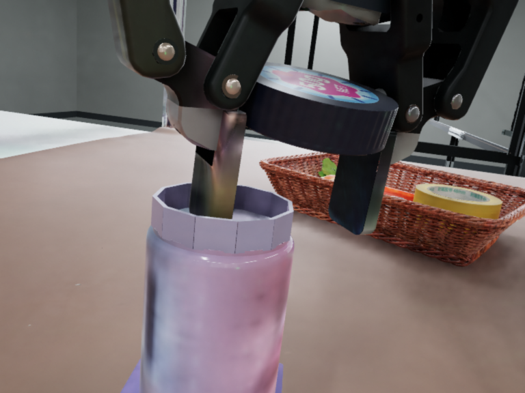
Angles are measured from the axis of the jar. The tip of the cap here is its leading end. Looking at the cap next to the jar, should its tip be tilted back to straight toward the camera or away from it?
Its tip should be tilted back toward the camera.

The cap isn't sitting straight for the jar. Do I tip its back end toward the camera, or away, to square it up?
Away

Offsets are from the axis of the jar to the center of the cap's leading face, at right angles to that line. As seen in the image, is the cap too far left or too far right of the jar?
Too far right

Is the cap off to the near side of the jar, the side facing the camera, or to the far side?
far

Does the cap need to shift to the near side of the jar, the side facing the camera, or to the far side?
near

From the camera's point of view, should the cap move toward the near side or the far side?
Toward the near side.

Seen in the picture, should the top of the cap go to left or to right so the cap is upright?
left

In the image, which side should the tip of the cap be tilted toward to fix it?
Right
